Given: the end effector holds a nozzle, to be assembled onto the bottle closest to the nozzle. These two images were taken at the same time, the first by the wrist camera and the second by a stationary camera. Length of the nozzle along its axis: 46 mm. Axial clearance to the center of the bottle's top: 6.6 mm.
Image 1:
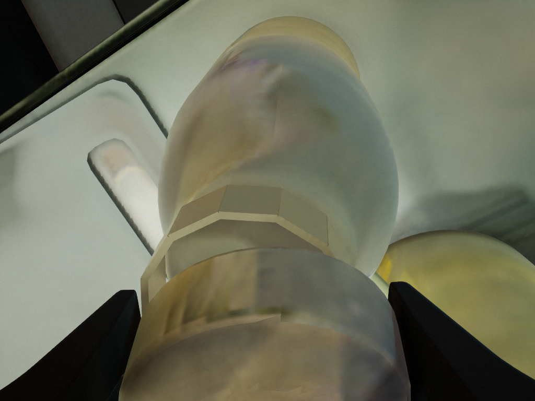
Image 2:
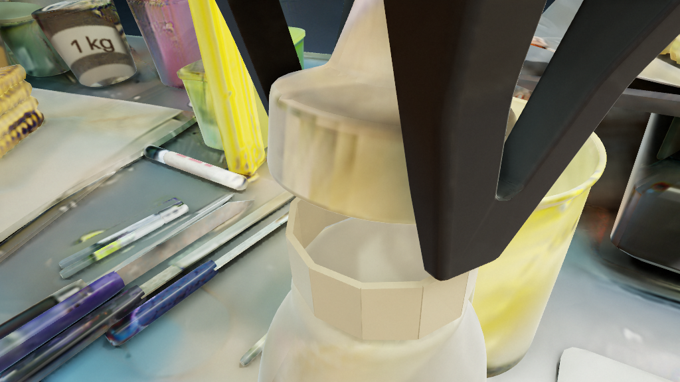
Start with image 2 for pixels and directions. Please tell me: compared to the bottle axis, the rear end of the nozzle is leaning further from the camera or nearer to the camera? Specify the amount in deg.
further, 10 deg

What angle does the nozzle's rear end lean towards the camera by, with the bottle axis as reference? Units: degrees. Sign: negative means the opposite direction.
-10

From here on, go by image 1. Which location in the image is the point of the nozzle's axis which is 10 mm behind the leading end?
(268, 386)

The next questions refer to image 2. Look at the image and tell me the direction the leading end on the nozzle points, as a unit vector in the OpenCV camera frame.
[-0.05, 0.90, 0.44]

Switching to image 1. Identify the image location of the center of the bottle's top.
(245, 309)

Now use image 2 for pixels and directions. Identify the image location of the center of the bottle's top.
(382, 214)

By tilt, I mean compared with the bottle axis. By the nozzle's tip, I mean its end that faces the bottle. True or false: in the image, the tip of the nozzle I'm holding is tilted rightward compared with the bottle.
False

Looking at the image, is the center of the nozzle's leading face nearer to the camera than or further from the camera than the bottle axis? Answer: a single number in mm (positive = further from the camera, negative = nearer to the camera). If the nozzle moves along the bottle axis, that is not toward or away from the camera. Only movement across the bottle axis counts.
5

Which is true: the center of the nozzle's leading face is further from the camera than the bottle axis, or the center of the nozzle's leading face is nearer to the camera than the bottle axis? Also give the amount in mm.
further, 5 mm

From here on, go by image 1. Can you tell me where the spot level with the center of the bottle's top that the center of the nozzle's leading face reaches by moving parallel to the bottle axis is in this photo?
(269, 320)

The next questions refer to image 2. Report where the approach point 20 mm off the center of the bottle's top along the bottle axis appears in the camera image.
(384, 124)

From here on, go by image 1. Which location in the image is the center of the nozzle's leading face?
(267, 341)

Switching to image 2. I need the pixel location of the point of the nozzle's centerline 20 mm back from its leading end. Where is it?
(389, 71)

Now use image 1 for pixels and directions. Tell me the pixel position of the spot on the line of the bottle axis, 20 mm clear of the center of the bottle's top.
(232, 379)

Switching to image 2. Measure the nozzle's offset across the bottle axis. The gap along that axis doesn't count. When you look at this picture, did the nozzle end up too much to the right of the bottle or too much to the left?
left

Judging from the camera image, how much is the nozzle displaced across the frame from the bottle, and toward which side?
1 mm toward the left

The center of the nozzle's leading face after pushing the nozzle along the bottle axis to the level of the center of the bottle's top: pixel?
(378, 200)

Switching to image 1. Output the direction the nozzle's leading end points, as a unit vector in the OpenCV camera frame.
[-0.03, -0.52, 0.85]

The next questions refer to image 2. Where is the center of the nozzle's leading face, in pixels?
(378, 173)
